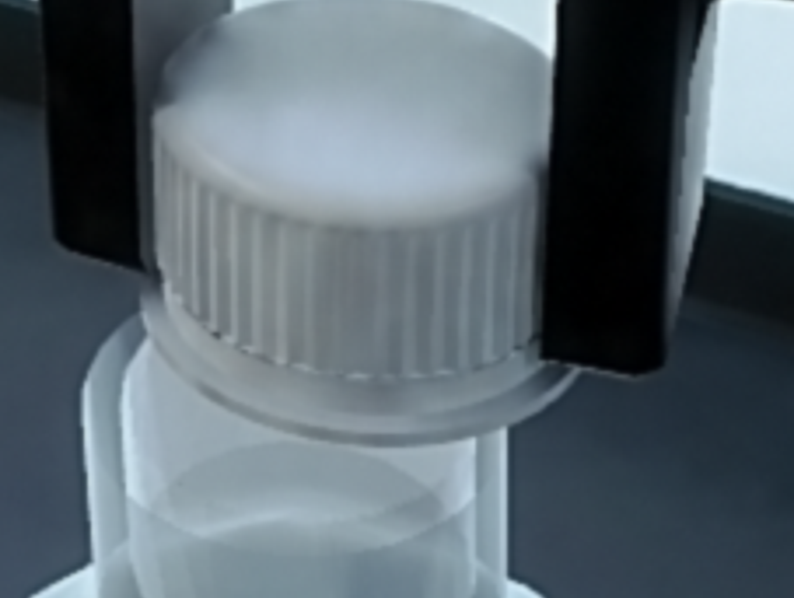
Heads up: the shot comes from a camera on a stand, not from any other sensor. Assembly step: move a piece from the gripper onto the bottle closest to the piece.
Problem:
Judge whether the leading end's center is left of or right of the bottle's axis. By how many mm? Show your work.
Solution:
Leading end at (362, 313), bottle at (297, 398)
Gap along the axis ≈ 7.2 mm
Pushed straight on, it lands at (363, 401)
Its miss has a component of 66.4 px right
Scale that way ≈ 16.18 px/mm
Offset = 66.4 / 16.18 = 4.1 mm
=> right, 4.1 mm
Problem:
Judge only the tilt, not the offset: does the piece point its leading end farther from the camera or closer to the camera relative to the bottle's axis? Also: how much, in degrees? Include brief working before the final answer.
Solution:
Leading end at (362, 313)
10 mm back along its center line: (363, 179)
If it were straight, that would be at (361, 185)
The difference has a component of 7.0 px farther from the camera
At about 10.21 px/mm, that's 7.0 / 10.21 = 0.7 mm
Its back end leans asin(0.7 / 10) = 4° that way, so its leading end points closer to the camera
=> closer, 4°
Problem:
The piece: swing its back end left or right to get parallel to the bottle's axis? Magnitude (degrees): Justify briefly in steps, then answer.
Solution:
Leading end at (362, 313)
10 mm back along its center line: (363, 179)
If it were straight, that would be at (361, 185)
The difference has a component of 2.0 px right
At about 16.87 px/mm, that's 2.0 / 16.87 = 0.1 mm
Its back end leans asin(0.1 / 10) = 1° that way, so its leading end points left
=> left, 1°
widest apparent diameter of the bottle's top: 356 px
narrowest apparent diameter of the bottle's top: 235 px
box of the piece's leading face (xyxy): [141, 188, 591, 454]
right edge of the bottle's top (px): (478, 406)
